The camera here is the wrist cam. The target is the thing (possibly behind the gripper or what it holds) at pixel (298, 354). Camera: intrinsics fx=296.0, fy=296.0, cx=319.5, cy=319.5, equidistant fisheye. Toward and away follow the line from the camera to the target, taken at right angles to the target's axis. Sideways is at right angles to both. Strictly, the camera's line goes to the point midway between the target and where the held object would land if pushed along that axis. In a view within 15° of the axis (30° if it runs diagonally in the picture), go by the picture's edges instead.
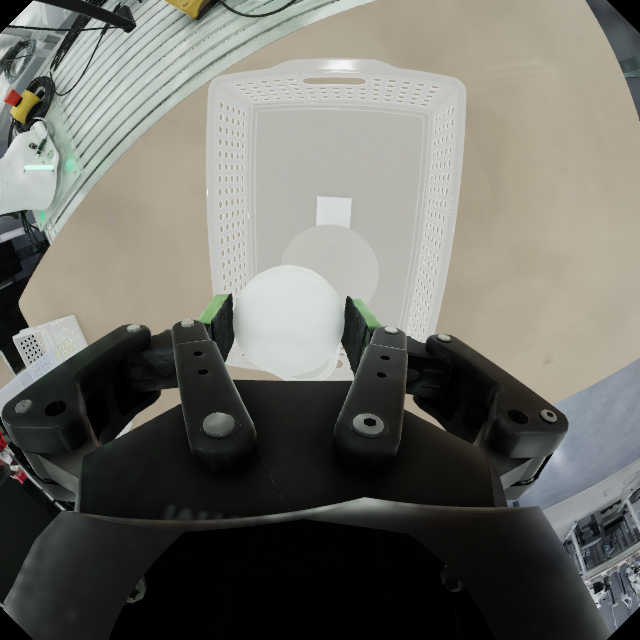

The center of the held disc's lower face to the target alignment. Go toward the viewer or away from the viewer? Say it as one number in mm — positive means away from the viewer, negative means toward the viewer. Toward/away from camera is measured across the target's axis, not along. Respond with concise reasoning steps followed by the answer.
Leading end at (288, 317), target at (298, 354)
Gap along the axis ≈ 9.8 mm
Pushed straight on, it lands at (292, 309)
Its miss has a component of 38.4 px toward the viewer
Scale that way ≈ 1.55 px/mm
Offset = 38.4 / 1.55 = 24.8 mm
Final answer: 24.8

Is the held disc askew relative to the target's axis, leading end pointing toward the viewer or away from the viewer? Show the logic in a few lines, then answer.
Leading end at (288, 317)
10 mm back along its center line: (288, 323)
If it were straight, that would be at (283, 327)
The difference has a component of 5.0 px toward the viewer
At about 1.83 px/mm, that's 5.0 / 1.83 = 2.7 mm
Its back end leans asin(2.7 / 10) = 16° that way, so its leading end points away from the viewer
Final answer: Away

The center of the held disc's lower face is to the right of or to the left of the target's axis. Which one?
Left

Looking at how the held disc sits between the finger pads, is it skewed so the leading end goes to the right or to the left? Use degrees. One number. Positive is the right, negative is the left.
0

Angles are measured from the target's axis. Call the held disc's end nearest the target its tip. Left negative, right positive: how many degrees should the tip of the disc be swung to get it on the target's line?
9°

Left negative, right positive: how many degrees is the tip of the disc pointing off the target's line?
-9°

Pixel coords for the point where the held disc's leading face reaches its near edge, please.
(307, 268)

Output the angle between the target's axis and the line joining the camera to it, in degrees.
35

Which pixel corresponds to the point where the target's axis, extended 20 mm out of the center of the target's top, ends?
(291, 375)

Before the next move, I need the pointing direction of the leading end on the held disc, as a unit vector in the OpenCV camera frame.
[-0.11, -0.26, 0.96]
